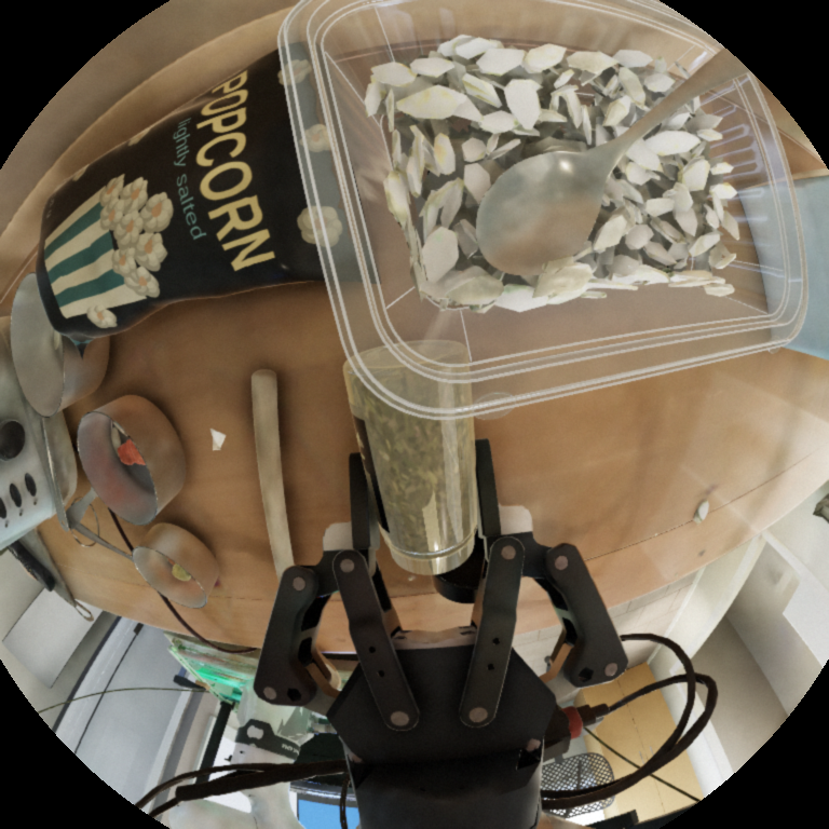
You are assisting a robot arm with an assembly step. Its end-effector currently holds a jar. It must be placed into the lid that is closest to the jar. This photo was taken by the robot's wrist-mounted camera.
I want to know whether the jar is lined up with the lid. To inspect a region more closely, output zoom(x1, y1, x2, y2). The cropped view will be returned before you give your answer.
zoom(260, 350, 580, 670)
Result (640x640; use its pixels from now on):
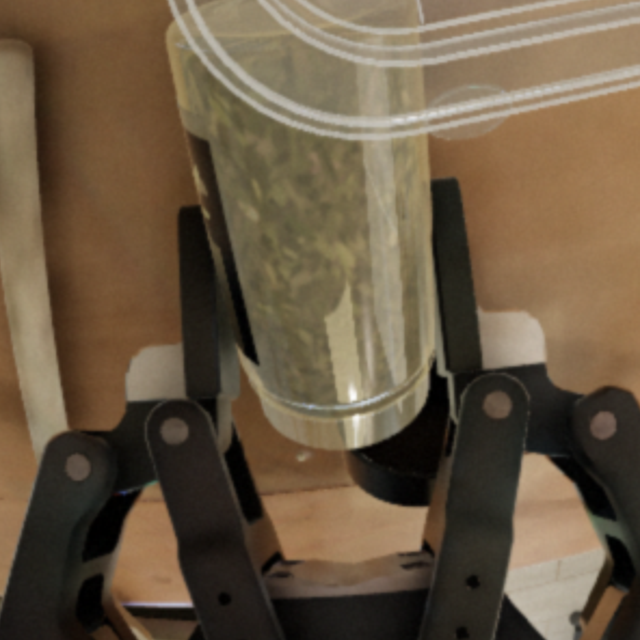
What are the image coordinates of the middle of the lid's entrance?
(427, 409)
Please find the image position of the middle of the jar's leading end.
(344, 385)
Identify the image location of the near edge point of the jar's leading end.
(345, 449)
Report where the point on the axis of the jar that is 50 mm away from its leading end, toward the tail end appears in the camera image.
(316, 194)
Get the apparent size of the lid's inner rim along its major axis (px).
172 px
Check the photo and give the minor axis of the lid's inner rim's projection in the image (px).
116 px
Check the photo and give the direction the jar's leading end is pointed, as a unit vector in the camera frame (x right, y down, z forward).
[0.13, 0.91, 0.39]
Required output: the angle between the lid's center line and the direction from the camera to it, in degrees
45.7°
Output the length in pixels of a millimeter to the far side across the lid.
2.8
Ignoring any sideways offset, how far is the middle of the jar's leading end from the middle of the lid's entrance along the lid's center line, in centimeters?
1.6 cm
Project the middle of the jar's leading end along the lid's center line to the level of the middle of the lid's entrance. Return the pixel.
(350, 434)
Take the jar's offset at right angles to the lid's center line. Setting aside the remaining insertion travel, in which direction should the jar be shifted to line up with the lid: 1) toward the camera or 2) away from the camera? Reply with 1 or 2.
2
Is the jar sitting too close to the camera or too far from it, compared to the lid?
Too close
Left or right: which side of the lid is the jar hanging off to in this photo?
left
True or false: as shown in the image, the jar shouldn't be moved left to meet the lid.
True
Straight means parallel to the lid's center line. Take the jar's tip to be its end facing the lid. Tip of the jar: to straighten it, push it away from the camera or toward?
Toward
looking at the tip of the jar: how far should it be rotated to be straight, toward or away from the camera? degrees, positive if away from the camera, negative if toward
-3.6°
